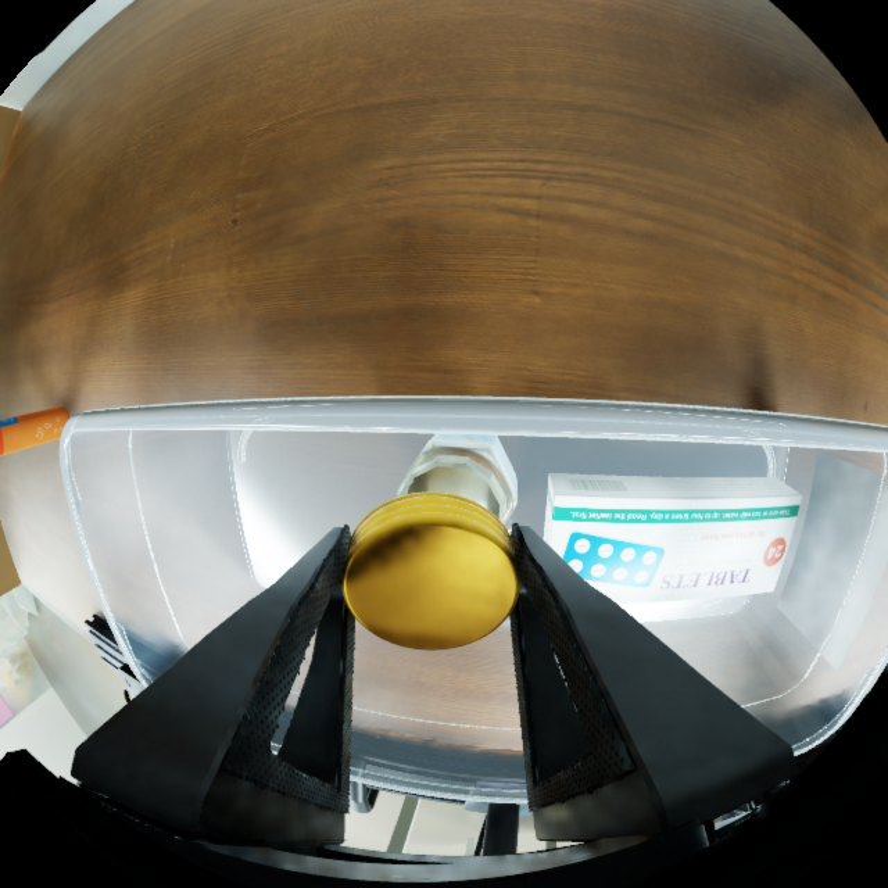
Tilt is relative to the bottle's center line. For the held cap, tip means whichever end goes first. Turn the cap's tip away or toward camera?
away
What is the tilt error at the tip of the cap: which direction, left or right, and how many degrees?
Left, 12.9°
